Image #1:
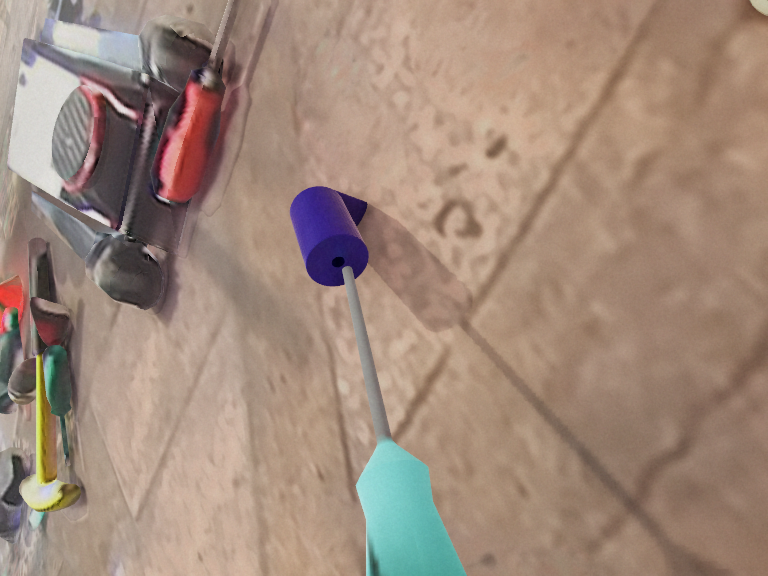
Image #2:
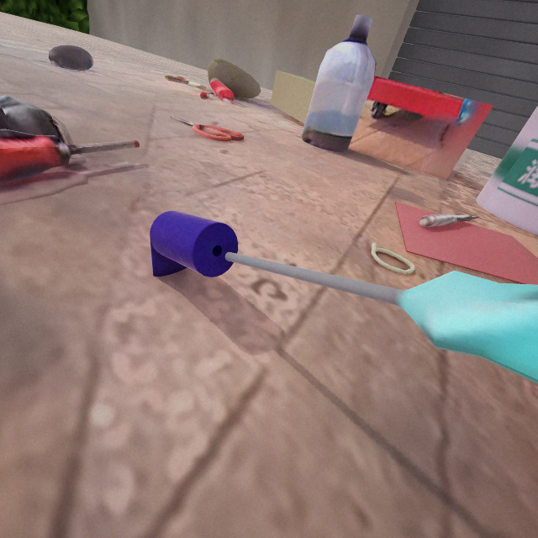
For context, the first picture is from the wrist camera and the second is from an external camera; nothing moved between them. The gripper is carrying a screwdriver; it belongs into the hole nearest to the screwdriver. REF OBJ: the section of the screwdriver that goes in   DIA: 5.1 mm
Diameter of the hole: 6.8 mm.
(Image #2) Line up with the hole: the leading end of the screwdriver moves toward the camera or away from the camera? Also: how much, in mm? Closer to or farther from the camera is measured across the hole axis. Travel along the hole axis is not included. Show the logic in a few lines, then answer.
Image #2: leading end at [228, 256], hole at [217, 250]
Image #1: leading end at [347, 270], hole at [338, 262]
Let g be the gap along the axis, d the offset away from image #2's camera, and s the offset downward in image #2
s ≈ 0.7 mm
In image #2 it looks 7.2 mm out along the axis: 0.64 g + 0.77 d = 7.2
In image #1 it looks 2.6 mm across the axis (right is positive): 1.0 d + 0.1 s = 2.6
Solving: g = 8.2 mm, d = 2.5 mm
Final answer: Toward, 2.5 mm
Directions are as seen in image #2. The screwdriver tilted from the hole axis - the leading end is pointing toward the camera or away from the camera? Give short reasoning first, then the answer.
Leading end at [228, 256]
50 mm back along its center line: [294, 272]
If it were straight, that would be at [298, 282]
The difference has a component of 6.3 px toward the camera
At about 1.17 px/mm, that's 6.3 / 1.17 = 5.4 mm
Its back end leans asin(5.4 / 50) = 6° that way, so its leading end points away from the camera
Final answer: Away
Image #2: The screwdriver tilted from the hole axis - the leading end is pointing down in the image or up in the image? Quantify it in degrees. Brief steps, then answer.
Leading end at [228, 256]
50 mm back along its center line: [294, 272]
If it were straight, that would be at [298, 282]
The difference has a component of 8.2 px up in the image
At about 2.21 px/mm, that's 8.2 / 2.21 = 3.7 mm
Its back end leans asin(3.7 / 50) = 4° that way, so its leading end points down in the image
Final answer: Down, 4°
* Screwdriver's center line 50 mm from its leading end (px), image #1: [363, 342]
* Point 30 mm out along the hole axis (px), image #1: [353, 300]
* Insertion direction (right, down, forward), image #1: [-0.32, -0.63, 0.70]
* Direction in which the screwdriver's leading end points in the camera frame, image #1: [-0.20, -0.63, 0.75]
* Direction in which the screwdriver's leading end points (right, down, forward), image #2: [-0.70, -0.18, 0.70]
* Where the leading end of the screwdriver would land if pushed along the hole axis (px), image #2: [220, 253]
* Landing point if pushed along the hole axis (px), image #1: [343, 260]
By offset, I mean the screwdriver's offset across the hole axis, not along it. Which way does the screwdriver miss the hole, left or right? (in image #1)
right
